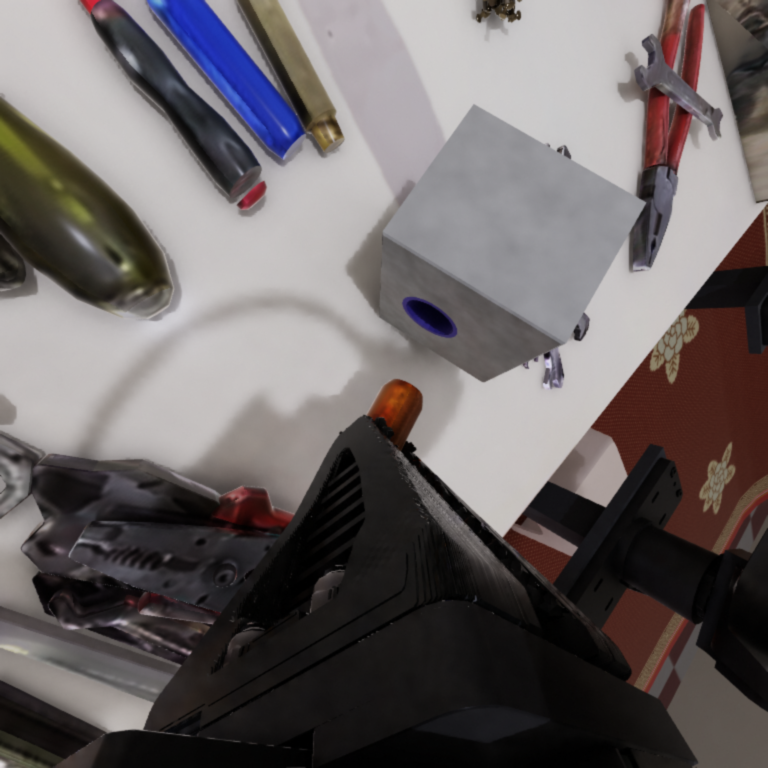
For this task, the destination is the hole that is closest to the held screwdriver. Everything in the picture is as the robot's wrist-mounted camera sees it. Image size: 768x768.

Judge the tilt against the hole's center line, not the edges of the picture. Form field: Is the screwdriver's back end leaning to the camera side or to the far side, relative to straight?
The back end leans 14° to the camera side.

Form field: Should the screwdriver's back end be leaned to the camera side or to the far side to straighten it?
The back end should be leaned 14° to the far side.

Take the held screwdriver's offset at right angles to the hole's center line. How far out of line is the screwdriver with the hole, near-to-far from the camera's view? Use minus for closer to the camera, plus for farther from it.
-9 mm

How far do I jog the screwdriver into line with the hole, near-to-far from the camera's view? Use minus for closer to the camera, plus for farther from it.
+9 mm

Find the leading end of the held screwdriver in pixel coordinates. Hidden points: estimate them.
(405,390)

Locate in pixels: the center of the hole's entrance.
(429,318)

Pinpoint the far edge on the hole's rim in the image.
(424,327)

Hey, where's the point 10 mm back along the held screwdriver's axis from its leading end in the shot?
(394,412)

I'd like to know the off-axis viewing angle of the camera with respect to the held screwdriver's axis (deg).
67

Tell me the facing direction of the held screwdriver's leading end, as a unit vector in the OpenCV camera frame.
[0.45, -0.81, 0.38]

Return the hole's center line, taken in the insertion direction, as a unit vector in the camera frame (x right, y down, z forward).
[0.54, -0.83, 0.14]

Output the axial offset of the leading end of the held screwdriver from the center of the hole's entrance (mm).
33

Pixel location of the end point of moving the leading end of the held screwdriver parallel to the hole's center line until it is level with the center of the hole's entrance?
(449,321)
